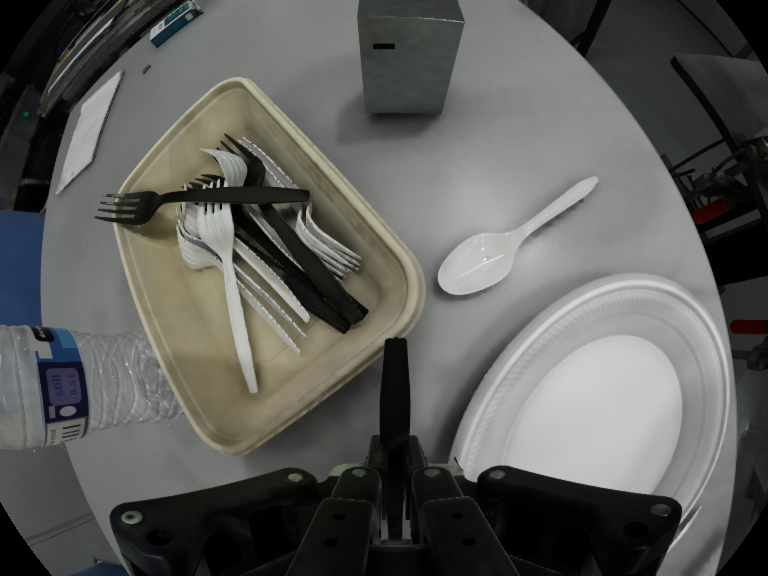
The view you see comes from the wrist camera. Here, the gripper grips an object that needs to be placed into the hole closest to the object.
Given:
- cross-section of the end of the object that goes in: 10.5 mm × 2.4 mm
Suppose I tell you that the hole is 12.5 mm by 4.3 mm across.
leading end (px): [395, 336]
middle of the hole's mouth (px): [383, 46]
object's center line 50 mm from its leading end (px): [396, 453]
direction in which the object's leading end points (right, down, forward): [-0.02, -1.00, -0.08]
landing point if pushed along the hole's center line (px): [391, 42]
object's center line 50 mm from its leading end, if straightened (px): [395, 466]
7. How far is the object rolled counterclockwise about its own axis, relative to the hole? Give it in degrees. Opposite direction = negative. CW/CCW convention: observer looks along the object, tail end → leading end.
-2.2
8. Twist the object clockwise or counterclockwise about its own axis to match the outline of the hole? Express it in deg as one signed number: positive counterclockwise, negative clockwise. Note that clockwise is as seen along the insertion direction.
2.2
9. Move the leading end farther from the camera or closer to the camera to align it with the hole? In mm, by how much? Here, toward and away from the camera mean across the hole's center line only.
farther, 3 mm
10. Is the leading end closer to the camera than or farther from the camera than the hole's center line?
closer
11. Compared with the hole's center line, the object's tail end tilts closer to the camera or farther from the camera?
farther
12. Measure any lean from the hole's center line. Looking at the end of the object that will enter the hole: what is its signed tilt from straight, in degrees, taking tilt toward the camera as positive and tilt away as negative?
12.3°
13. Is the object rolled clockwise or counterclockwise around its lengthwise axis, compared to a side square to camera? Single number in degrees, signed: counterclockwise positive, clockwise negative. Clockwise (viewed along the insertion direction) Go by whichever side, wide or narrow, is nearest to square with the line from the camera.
-4.2
